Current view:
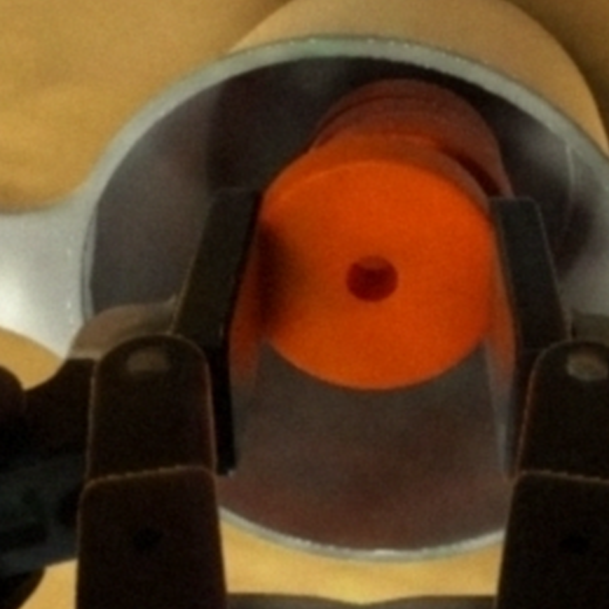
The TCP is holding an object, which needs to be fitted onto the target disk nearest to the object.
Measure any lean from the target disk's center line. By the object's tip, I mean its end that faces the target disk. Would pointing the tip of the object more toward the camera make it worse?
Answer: No

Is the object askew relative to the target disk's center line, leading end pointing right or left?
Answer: left

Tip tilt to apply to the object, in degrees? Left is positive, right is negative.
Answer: -6°

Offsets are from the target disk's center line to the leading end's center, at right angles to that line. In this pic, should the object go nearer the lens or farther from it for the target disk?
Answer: Farther

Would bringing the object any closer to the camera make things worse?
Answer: Yes
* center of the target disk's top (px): (400, 238)
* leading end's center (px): (376, 248)
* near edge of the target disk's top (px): (428, 137)
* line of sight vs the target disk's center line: 28°
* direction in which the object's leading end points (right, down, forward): [-0.03, -0.37, 0.93]
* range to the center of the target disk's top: 18.8 cm
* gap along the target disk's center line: 15.0 mm
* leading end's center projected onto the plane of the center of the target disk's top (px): (388, 204)
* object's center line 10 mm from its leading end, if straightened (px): (366, 281)
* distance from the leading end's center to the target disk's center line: 6.4 mm
